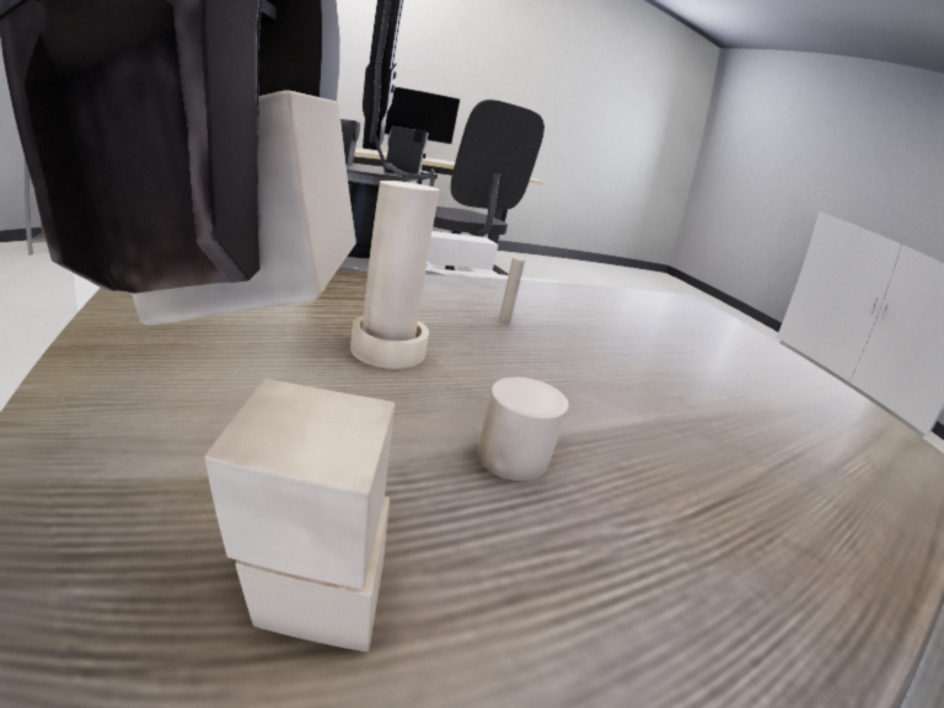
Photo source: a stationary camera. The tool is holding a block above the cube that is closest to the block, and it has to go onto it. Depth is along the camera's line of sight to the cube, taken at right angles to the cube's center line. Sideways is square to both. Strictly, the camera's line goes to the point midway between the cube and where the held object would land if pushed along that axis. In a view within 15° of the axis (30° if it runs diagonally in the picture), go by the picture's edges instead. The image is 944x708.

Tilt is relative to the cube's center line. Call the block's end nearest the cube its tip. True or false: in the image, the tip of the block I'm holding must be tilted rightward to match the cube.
False
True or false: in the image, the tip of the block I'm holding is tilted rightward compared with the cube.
True
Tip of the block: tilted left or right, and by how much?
Right by 15°
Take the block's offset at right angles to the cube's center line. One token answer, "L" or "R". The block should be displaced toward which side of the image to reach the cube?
R
